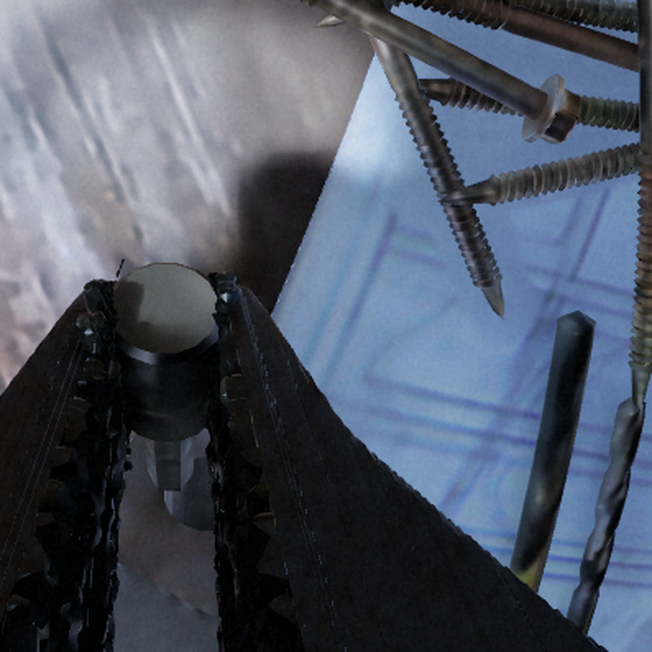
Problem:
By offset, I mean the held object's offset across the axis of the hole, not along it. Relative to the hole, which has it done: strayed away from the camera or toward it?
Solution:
away
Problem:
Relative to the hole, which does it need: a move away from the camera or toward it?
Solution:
toward
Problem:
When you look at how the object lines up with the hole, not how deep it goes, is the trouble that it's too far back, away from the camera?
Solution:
Yes
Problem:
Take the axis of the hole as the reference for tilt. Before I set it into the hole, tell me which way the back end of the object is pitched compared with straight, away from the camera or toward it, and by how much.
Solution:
Toward the camera by 12°
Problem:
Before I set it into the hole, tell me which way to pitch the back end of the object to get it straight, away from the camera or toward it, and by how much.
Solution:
Away from the camera by 12°
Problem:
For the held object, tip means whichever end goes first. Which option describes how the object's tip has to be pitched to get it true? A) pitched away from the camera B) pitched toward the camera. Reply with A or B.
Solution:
B
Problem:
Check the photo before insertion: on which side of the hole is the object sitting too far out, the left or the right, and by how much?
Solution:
The left, 5.7 mm
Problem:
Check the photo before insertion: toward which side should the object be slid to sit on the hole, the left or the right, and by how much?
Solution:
The right, 5.7 mm
